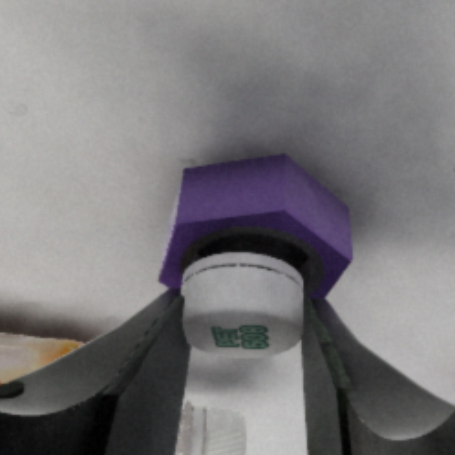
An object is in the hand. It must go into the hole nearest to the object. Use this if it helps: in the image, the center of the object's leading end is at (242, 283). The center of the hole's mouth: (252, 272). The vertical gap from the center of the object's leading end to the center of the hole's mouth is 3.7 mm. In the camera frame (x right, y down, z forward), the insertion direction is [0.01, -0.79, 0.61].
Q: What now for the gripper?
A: Tilt the object's rear end 6 degrees nearer to the camera, pivoting on its leading end. Shift the object 2.1 mm to the right. Then slide it straight in.
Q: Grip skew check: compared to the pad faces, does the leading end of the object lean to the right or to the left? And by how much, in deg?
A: 0 degrees
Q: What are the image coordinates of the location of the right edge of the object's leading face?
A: (303, 286)
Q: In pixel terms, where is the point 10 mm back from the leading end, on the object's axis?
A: (241, 319)
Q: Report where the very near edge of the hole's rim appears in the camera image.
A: (254, 234)
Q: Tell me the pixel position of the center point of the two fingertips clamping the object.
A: (241, 290)
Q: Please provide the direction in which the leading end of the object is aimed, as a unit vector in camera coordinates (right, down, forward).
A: [0.01, -0.85, 0.52]
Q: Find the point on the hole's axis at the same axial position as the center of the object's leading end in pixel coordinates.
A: (251, 284)
